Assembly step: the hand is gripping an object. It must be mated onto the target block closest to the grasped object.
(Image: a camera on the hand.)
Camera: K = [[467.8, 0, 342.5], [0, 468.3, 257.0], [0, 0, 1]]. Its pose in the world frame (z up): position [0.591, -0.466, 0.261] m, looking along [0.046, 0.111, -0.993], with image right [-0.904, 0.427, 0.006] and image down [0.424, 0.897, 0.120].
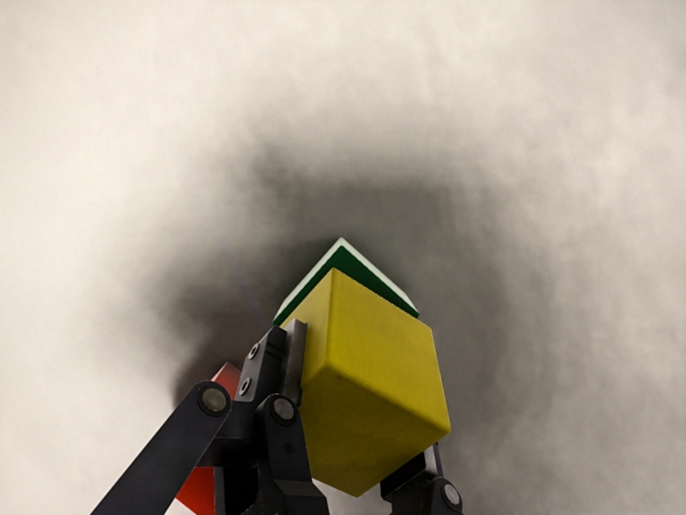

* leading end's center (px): (346, 335)
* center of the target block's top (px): (345, 319)
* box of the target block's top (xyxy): [270, 244, 421, 392]
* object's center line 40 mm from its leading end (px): (344, 416)
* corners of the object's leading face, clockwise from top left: (333, 265), (431, 327), (356, 392), (263, 343)
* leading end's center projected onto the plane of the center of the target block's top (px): (345, 320)

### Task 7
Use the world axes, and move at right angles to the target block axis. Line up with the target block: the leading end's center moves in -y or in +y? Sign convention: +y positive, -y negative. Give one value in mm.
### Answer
-0.3

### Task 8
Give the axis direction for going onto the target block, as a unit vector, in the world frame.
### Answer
[0.00, 0.00, -1.00]

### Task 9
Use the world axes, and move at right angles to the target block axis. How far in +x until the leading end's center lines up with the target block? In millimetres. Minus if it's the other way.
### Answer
-0.2

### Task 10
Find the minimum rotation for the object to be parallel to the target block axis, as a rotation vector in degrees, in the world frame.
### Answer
[23, -13, 0]

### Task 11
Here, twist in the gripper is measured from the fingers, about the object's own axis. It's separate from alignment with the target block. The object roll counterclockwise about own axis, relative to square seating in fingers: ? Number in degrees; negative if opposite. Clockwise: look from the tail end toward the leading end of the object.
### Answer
0

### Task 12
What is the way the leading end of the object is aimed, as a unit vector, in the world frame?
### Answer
[-0.21, -0.39, -0.90]

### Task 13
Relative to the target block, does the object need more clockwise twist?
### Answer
Yes.

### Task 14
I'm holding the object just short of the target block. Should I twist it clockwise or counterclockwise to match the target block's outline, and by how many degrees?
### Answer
Clockwise, 5 degrees.

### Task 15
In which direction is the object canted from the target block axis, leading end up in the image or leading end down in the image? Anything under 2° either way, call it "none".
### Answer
up
